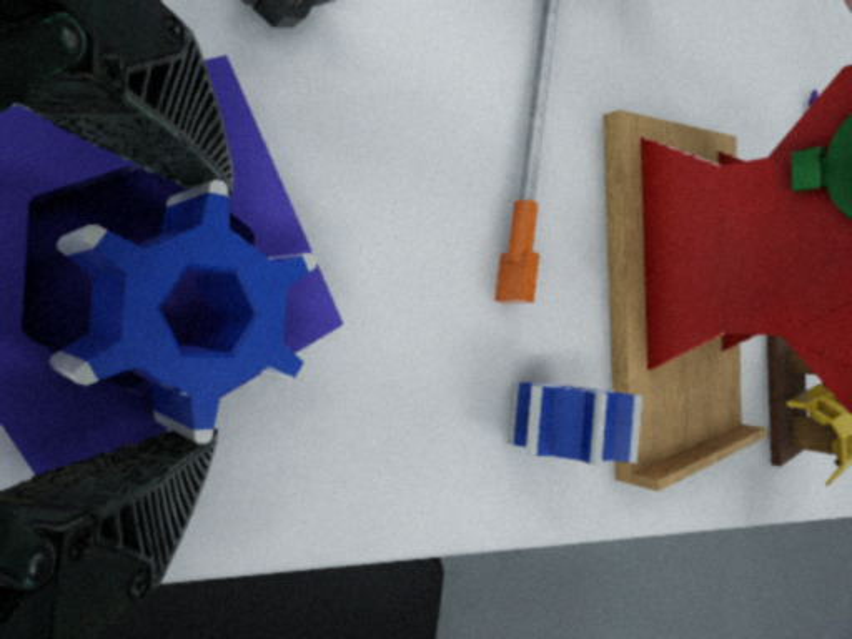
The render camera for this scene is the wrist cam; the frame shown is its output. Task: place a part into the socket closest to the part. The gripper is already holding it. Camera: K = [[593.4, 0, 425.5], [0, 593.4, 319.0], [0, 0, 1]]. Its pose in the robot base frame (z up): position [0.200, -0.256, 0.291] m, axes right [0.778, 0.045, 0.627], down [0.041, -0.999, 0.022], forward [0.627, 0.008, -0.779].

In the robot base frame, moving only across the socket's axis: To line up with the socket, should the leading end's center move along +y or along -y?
+y
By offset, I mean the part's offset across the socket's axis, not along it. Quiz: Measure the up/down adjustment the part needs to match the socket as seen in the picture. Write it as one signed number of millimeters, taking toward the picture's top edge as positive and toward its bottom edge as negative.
+10 mm
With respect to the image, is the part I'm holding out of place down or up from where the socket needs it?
down
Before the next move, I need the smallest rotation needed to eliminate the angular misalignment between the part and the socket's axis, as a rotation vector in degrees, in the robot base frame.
[0, -1, 0]
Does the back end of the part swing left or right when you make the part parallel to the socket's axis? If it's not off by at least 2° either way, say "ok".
ok
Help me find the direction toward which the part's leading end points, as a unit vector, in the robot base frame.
[-0.03, 0.01, -1.00]
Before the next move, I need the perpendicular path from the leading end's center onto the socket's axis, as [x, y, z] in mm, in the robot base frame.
[-5.1, 9.9, 0.0]
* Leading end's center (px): (168, 309)
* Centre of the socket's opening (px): (151, 277)
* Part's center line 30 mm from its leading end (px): (202, 311)
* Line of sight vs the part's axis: 17°
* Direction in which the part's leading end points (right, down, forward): [-0.65, -0.03, 0.76]
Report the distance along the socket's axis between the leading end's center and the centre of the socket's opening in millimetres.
Hard to tell from nearly end-on: about 0 to 8 mm. A look from the side would help.
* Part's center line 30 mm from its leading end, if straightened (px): (199, 310)
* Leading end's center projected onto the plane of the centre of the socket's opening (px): (166, 309)
